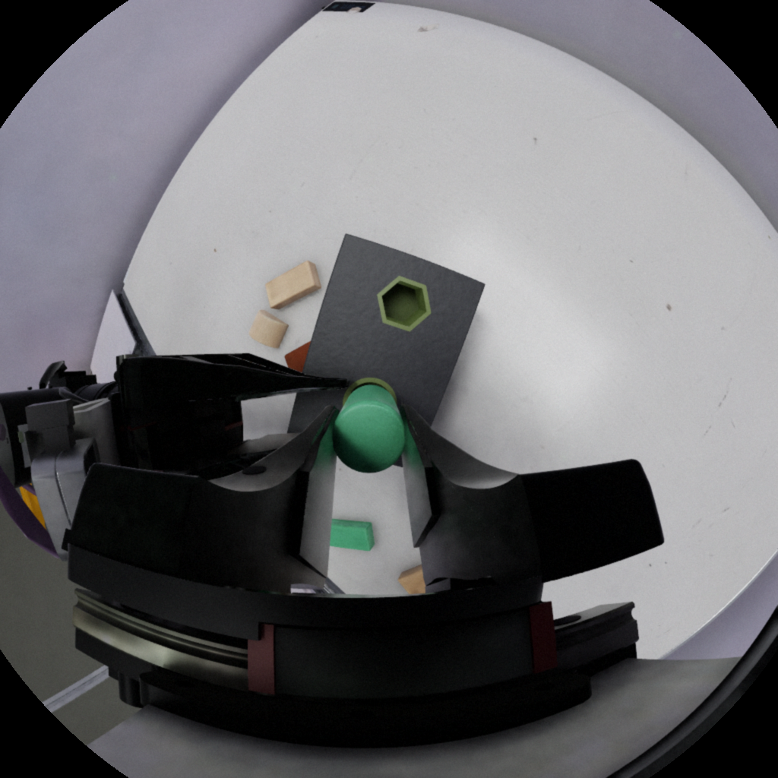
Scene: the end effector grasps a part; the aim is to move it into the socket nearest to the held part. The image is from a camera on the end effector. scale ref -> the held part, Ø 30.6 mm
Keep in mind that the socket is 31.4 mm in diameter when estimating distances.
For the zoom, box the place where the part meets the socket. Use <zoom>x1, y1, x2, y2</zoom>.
<zoom>290, 290, 510, 510</zoom>
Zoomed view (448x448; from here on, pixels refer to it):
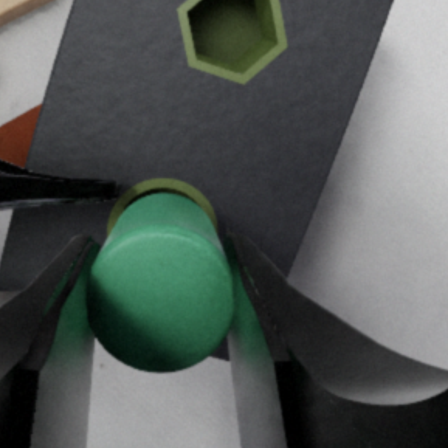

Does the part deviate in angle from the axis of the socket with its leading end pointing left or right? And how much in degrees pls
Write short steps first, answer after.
Leading end at (163, 245)
50 mm back along its center line: (161, 287)
If it were straight, that would be at (164, 327)
The difference has a component of 2.9 px left
At about 4.68 px/mm, that's 2.9 / 4.68 = 0.6 mm
Its tail end leans asin(0.6 / 50) = 1° that way, so its leading end points right
=> 1° right

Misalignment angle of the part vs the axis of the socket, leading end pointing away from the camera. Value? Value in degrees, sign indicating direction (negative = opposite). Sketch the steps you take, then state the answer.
If it were straight, the part would be seen about 21° from end-on
It's seen about 10° from end-on
Its tail end leans 21 - 10 = 11° closer to the camera, so its leading end points farther from the camera
=> 11

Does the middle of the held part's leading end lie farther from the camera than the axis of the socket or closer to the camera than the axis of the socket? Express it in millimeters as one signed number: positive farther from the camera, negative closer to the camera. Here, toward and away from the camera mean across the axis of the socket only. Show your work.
Leading end at (163, 245), socket at (162, 232)
Gap along the axis ≈ 33.7 mm
Pushed straight in, it lands at (163, 209)
Its miss has a component of 22.6 px closer to the camera
Scale that way ≈ 2.82 px/mm
Offset = 22.6 / 2.82 = 8.0 mm
=> -8.0

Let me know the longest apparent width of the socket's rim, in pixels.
91

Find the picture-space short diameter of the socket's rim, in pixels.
87

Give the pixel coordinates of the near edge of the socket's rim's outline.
(162, 187)

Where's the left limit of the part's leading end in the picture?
(110, 245)

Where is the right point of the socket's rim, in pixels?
(208, 232)

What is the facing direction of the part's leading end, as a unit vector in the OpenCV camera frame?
[-0.05, -0.11, 0.99]

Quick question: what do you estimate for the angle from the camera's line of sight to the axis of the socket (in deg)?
20

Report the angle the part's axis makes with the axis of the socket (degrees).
10
